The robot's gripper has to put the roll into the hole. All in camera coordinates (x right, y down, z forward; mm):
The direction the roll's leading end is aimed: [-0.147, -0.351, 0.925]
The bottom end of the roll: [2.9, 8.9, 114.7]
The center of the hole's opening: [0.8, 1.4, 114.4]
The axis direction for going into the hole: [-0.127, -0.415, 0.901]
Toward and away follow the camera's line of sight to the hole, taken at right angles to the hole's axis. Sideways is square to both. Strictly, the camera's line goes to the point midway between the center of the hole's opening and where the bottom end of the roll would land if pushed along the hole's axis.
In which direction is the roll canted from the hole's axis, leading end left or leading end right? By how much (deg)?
left, 2.2°

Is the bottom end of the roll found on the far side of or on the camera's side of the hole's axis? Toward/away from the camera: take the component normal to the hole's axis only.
far side

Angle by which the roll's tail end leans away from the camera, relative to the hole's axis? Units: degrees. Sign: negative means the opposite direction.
-3.5
